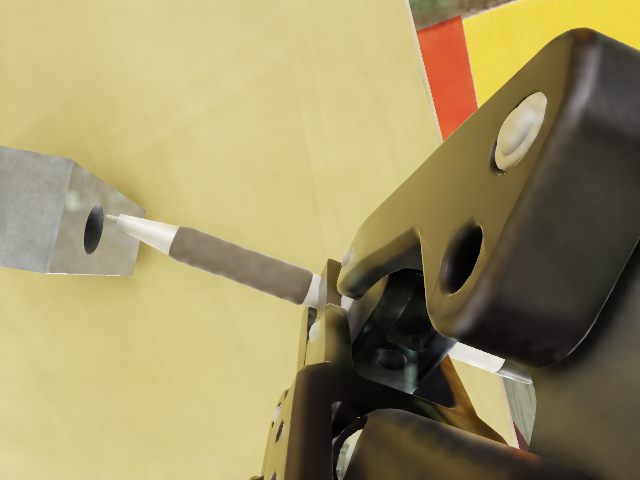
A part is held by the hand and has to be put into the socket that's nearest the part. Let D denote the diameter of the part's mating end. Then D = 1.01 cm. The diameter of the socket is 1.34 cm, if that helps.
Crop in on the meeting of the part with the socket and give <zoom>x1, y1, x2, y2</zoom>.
<zoom>40, 90, 230, 280</zoom>
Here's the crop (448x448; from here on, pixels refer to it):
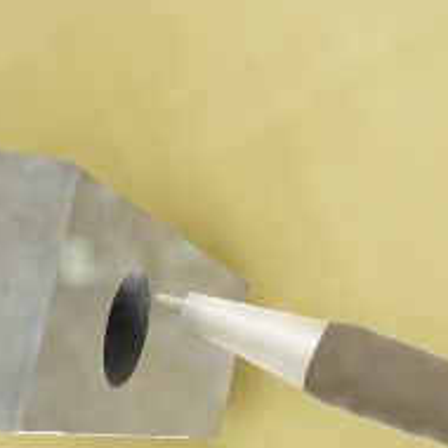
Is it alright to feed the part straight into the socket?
Not yet. Swing the part's rear end 10 deg toward the top of the picture, pivoting on its leading end. Shift the part 3.8 mm toward the bottom of the picture. Then push it straight in.
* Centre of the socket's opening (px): (127,328)
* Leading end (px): (157,298)
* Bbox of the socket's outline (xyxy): [103, 268, 150, 388]
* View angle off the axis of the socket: 72 deg
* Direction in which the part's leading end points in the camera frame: [-0.93, -0.35, -0.13]
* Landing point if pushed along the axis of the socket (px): (136,294)
